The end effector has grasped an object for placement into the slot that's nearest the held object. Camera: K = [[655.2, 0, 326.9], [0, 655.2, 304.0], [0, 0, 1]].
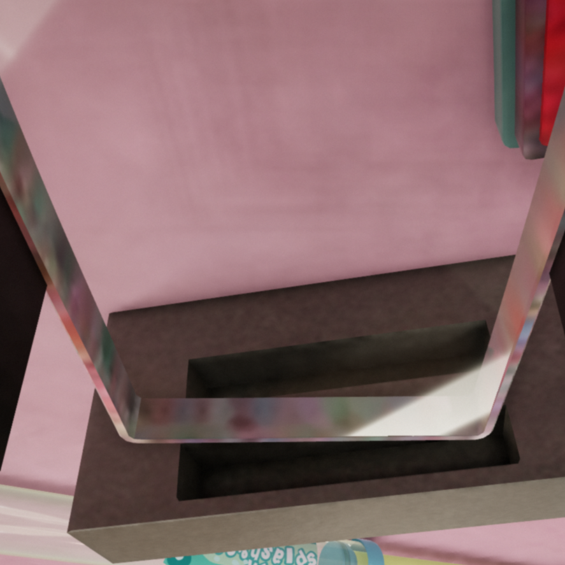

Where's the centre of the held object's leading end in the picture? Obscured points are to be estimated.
(307, 422)
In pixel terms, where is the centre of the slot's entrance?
(341, 452)
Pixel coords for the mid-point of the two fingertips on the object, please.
(297, 176)
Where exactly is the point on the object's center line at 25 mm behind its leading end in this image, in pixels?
(308, 351)
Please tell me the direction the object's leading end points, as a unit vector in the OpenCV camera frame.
[-0.03, 0.66, 0.75]
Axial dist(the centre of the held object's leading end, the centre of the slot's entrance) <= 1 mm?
no
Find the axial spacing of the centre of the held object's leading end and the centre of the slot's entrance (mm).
23
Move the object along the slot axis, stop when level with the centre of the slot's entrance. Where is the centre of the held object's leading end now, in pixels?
(325, 466)
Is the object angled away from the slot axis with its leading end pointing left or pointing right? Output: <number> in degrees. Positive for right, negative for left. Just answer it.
-12
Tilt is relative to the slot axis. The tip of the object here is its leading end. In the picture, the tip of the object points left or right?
left
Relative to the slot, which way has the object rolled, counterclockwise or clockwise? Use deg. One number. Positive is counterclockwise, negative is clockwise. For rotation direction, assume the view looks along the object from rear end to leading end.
-1
